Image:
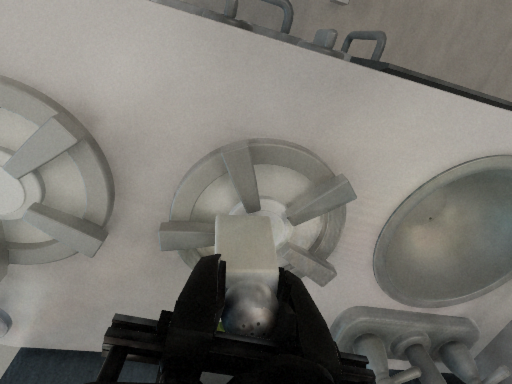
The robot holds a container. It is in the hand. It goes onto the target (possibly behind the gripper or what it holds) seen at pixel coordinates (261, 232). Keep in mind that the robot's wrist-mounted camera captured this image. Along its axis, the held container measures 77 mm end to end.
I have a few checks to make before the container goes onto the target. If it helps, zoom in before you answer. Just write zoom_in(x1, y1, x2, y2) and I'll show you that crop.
zoom_in(140, 104, 420, 384)
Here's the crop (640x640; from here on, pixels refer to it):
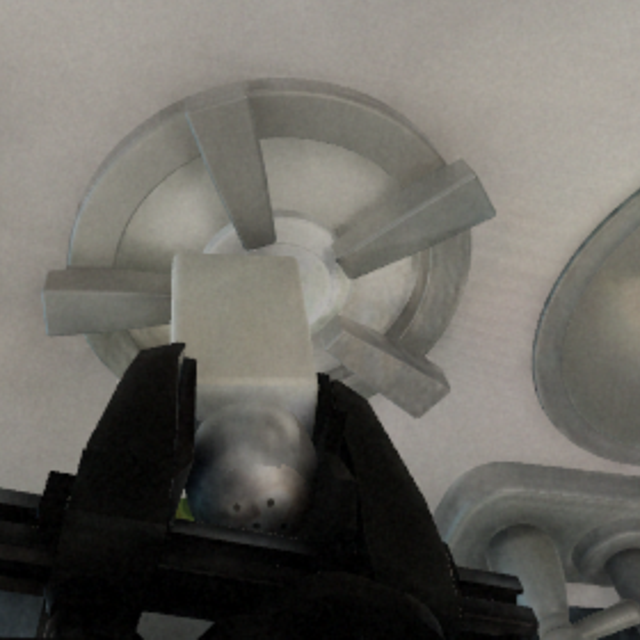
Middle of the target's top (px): (277, 293)
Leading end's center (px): (233, 309)
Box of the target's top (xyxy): [220, 245, 333, 337]
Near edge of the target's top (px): (271, 245)
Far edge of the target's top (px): (282, 337)
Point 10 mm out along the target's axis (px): (280, 312)
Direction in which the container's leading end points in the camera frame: [-0.08, -0.33, 0.94]
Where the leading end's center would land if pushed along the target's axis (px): (229, 272)
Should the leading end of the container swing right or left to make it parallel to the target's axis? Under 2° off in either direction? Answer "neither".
neither
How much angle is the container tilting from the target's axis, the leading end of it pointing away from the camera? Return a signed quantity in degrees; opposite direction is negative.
+9
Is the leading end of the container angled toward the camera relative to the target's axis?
No
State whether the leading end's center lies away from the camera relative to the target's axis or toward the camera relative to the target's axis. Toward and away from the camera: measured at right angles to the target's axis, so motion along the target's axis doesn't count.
Toward
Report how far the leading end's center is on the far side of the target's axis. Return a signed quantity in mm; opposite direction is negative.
-11
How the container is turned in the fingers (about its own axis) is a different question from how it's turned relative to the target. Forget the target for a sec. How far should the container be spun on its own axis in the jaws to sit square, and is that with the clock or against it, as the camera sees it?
12 degrees with the clock
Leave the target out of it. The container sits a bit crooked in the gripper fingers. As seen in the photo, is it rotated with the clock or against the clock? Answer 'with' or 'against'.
against
